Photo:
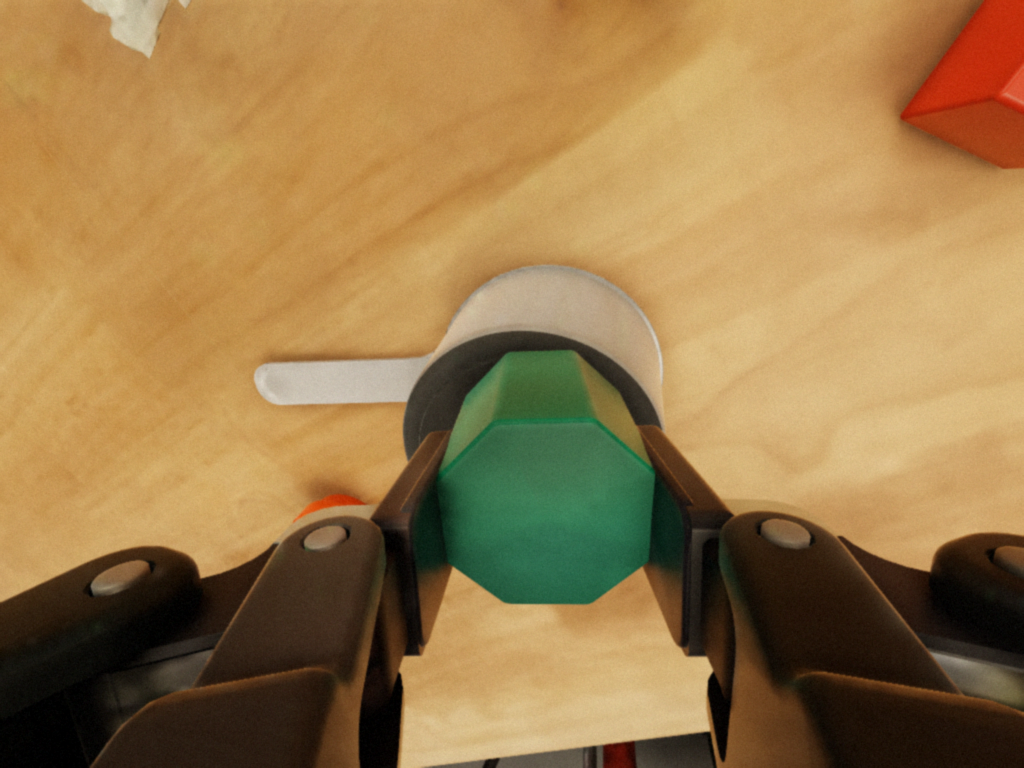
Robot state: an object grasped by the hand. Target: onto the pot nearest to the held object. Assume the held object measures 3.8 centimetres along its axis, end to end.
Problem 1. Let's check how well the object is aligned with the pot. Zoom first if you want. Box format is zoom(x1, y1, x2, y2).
zoom(300, 20, 900, 620)
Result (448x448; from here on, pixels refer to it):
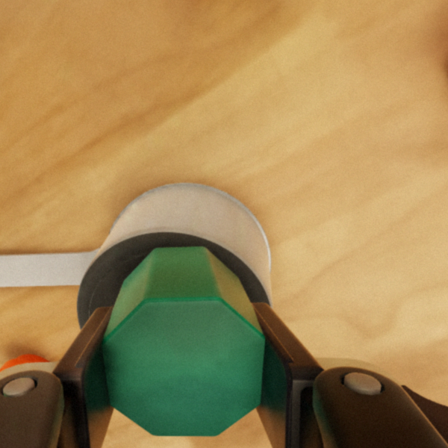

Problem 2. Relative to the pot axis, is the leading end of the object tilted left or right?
left

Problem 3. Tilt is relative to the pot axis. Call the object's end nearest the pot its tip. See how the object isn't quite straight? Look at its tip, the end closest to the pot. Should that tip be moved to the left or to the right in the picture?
Right

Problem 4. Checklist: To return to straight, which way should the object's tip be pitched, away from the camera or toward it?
The tip should be pitched 6° toward the camera.

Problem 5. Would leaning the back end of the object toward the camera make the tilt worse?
Yes

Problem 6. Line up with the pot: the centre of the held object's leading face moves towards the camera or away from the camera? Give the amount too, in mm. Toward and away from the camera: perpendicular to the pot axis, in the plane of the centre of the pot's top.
16.0 mm away

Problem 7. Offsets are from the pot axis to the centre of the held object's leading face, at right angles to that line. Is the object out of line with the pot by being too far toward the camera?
Yes

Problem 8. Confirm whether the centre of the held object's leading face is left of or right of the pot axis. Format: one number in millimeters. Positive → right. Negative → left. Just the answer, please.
1.6

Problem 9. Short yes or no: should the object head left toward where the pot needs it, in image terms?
Yes

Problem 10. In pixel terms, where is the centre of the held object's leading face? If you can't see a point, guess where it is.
[180, 300]

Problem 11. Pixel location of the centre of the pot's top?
[168, 330]

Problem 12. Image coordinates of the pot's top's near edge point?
[186, 254]

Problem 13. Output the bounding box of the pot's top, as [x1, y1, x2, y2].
[88, 252, 255, 394]

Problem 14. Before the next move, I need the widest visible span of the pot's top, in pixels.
170

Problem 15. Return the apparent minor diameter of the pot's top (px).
139

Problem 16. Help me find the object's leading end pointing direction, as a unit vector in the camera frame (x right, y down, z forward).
[0.05, -0.35, 0.93]

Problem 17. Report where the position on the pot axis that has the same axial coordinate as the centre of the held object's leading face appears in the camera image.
[167, 337]

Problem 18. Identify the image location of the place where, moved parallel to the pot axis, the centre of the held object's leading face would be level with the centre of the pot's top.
[181, 295]
